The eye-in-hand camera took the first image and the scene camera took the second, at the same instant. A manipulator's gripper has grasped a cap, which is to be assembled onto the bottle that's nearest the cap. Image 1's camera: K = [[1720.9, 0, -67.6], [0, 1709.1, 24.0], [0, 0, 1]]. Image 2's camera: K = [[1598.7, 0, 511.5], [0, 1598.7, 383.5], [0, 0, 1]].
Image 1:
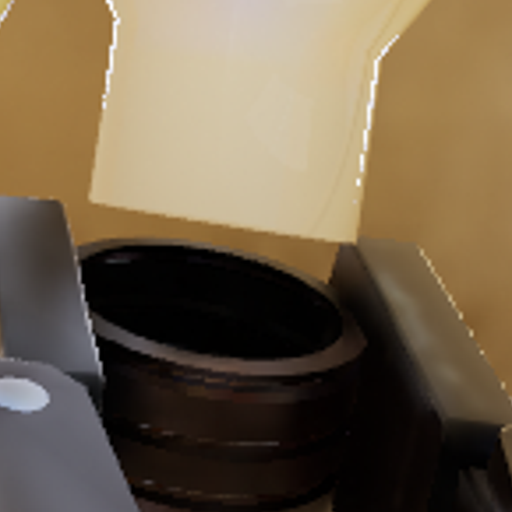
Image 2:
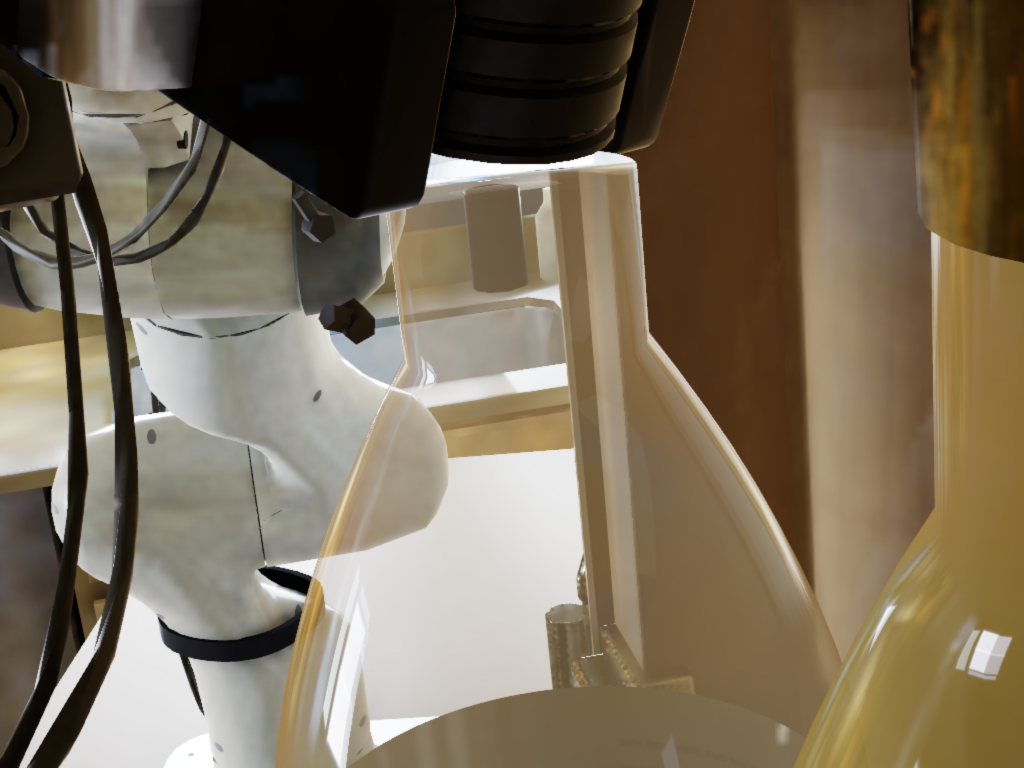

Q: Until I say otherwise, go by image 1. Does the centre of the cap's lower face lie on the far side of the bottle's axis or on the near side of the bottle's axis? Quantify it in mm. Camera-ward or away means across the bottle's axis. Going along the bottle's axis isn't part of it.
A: near side, 4.1 mm

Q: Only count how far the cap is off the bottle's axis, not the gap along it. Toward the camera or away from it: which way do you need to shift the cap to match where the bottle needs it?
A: Away

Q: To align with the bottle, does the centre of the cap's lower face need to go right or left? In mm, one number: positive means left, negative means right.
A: -0.3

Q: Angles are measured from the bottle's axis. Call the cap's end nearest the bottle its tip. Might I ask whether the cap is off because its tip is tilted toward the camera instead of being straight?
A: Yes

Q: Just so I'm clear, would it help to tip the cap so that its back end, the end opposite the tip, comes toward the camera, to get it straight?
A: Yes
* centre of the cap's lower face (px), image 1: [205, 298]
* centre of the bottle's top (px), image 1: [220, 221]
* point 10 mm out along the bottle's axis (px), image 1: [205, 326]
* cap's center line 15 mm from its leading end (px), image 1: [180, 443]
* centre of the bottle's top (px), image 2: [509, 175]
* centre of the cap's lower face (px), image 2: [466, 104]
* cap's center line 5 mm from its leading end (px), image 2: [474, 56]
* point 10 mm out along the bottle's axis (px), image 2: [499, 74]
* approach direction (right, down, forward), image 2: [0.10, 0.94, 0.32]
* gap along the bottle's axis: 7.1 mm
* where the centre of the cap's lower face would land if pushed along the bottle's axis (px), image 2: [473, 175]
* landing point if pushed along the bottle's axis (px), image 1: [217, 221]
